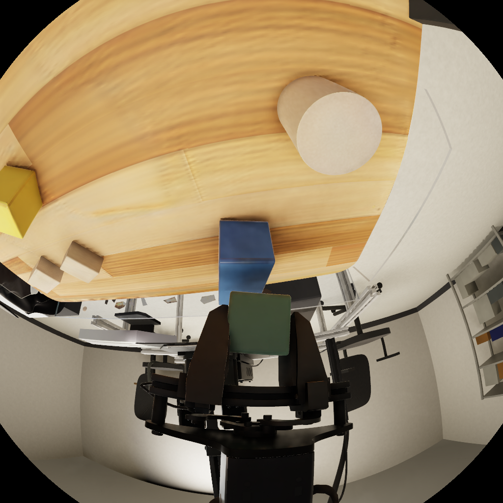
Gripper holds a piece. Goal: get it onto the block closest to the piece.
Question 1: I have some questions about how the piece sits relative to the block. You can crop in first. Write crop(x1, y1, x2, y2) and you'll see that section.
crop(140, 180, 340, 380)
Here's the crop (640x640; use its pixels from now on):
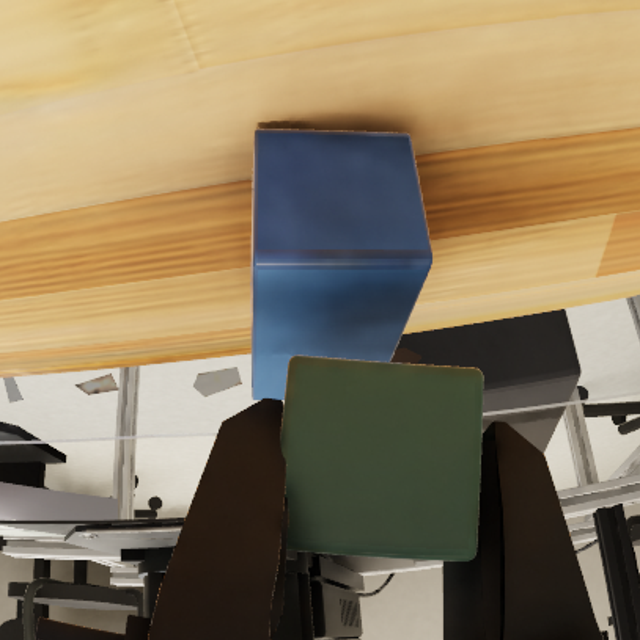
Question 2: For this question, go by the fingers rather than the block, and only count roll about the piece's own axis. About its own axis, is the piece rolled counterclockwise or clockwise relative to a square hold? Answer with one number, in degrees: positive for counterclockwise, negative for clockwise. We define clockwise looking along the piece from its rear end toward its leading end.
7
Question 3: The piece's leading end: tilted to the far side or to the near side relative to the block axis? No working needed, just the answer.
near side
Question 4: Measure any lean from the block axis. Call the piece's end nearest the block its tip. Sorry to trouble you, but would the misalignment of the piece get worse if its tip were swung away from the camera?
No
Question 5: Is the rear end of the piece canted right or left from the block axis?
left
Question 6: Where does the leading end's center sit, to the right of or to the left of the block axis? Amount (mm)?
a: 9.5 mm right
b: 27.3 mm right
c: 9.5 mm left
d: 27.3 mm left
a
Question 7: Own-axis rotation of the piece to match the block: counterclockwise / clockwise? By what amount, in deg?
clockwise, 7°
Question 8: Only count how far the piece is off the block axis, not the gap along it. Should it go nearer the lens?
No
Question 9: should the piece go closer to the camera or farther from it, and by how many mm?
farther from the camera, 9.6 mm
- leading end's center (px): [382, 379]
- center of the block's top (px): [326, 346]
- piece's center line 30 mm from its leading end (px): [369, 552]
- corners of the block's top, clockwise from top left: [252, 262], [435, 262], [375, 400], [251, 402]
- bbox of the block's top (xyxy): [251, 262, 435, 402]
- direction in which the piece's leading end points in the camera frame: [0.08, -0.90, 0.42]
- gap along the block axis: 11.9 mm
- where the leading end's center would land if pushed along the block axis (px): [375, 319]
